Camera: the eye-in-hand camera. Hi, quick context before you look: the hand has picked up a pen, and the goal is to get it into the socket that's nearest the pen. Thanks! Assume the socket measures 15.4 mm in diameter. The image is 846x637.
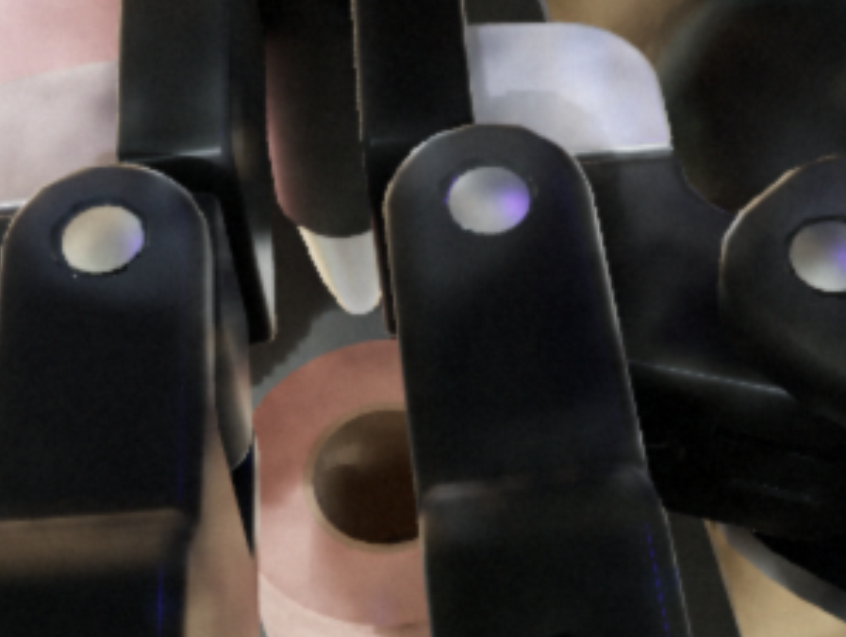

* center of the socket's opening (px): (387, 475)
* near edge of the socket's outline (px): (400, 543)
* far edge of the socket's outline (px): (374, 410)
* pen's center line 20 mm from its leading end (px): (339, 167)
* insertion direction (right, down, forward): [0.10, 0.63, 0.77]
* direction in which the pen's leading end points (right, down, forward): [0.08, 0.63, 0.77]
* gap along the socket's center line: 31 mm
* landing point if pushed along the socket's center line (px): (390, 461)
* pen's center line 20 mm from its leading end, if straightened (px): (334, 168)
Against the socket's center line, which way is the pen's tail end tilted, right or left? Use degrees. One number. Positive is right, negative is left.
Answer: 1
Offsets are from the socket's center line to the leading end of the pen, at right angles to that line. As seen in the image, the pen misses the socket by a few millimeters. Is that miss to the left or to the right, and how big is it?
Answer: To the right, 1 mm
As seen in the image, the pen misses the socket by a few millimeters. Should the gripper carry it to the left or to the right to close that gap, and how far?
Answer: To the left, 1 mm
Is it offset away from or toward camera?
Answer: Away
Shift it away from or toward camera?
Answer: Toward
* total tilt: 1°
